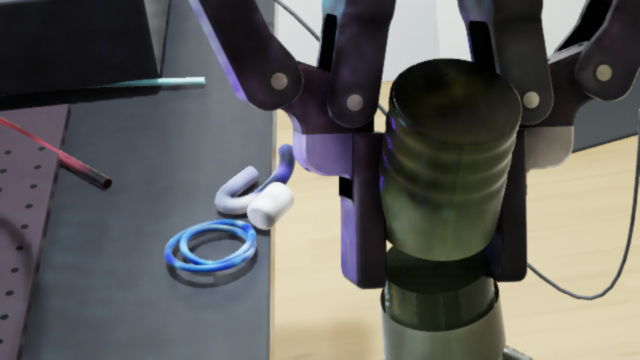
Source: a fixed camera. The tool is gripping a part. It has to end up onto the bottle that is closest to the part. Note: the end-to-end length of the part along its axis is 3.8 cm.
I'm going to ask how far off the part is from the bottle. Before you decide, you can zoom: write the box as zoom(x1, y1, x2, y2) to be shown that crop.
zoom(250, 0, 610, 360)
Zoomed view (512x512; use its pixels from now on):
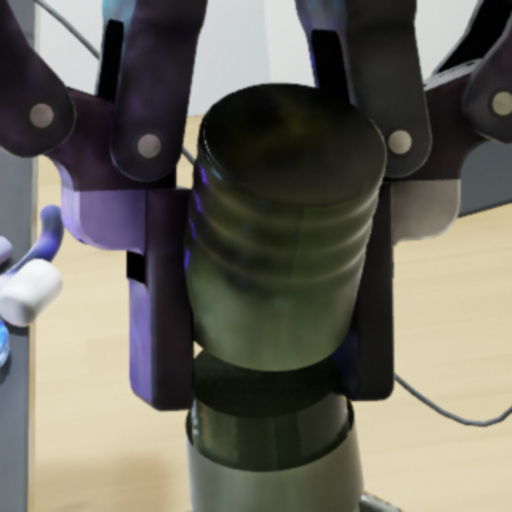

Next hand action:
Tilt the part's tail end 11.6 deg to the left and 10.8 deg further from the camera, pivoting on its bottom. Move the part 0.7 mm to the left and 2.1 mm further from the camera. Then guide it straight on.

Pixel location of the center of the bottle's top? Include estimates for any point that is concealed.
(264, 371)

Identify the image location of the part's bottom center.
(262, 306)

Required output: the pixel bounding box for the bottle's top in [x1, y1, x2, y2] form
[186, 327, 341, 418]

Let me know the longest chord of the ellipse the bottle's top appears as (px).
155 px

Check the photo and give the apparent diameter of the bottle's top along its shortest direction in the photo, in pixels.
91 px

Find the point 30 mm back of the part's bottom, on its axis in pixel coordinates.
(286, 176)

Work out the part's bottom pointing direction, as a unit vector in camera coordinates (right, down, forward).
[-0.09, 0.72, 0.69]

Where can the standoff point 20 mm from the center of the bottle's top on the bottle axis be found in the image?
(255, 277)

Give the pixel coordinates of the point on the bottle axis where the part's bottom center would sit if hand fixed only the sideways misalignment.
(257, 300)

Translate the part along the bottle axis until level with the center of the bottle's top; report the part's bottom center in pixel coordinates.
(269, 377)

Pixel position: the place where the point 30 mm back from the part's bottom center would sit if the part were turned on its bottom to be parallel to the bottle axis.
(247, 156)
